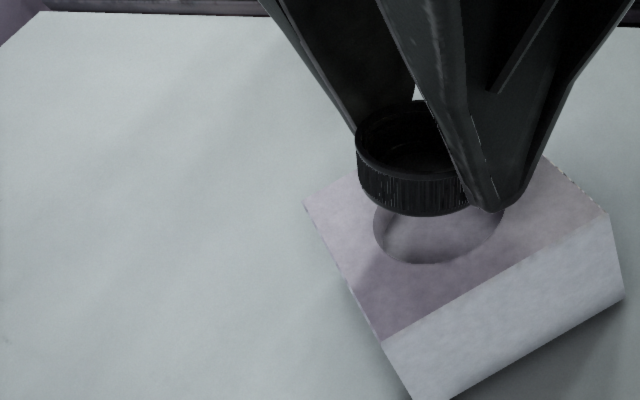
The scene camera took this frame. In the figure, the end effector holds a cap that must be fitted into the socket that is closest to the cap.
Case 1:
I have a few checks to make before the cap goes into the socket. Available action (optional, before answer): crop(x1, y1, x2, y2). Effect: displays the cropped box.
crop(310, 40, 600, 330)
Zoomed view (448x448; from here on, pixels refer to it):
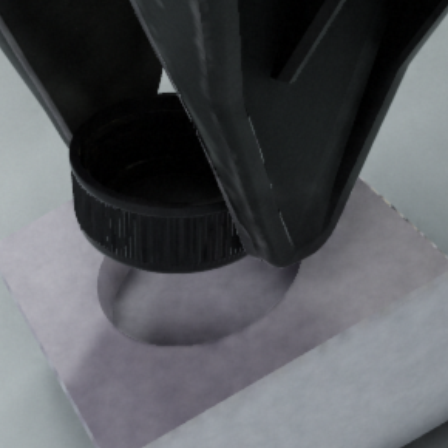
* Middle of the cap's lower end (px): (175, 217)
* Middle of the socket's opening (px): (196, 263)
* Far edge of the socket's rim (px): (169, 199)
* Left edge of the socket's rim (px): (99, 303)
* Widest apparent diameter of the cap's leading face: 199 px
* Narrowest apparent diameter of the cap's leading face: 116 px
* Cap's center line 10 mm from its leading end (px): (175, 160)
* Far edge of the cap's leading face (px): (151, 164)
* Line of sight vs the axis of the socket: 46°
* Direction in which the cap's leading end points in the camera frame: [0.08, 0.79, 0.60]
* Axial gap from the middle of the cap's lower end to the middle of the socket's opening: 10.4 mm
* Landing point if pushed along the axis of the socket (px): (195, 263)
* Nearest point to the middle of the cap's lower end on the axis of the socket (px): (176, 216)
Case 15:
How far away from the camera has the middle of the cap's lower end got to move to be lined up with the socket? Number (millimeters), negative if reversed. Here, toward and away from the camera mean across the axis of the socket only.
+0.1
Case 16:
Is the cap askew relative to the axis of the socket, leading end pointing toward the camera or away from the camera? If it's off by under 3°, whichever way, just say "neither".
Toward
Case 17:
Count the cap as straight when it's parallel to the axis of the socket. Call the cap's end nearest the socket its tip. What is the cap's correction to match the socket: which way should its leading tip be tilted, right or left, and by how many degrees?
Right, 18 degrees
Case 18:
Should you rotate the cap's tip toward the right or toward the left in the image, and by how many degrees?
Toward the right, 18°
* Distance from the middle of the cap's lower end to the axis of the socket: 0.2 mm
